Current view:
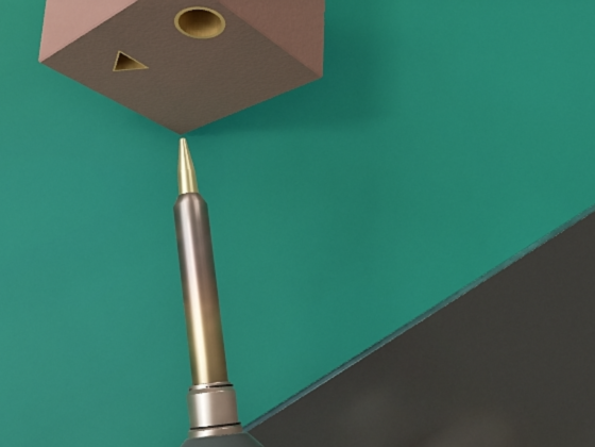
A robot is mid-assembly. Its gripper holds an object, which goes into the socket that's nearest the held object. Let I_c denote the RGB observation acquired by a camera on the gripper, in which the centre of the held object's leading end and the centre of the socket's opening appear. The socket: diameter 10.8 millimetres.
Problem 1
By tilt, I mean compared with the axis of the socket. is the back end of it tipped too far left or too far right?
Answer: right
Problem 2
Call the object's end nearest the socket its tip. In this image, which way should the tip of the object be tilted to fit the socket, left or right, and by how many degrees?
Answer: Right, 10 degrees
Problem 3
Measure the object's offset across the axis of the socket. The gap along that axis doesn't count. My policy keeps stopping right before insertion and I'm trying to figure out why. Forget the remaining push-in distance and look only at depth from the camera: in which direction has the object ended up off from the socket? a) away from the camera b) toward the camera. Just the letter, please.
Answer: b
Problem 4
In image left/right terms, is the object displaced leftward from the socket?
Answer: Yes
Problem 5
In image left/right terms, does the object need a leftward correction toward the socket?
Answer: No
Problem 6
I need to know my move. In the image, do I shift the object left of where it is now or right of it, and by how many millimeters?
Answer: Right of it, 2.1 mm
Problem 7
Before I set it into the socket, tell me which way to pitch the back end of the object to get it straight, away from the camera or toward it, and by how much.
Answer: Toward the camera by 3°
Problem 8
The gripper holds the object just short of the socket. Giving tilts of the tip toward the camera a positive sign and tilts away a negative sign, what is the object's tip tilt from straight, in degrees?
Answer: +3°
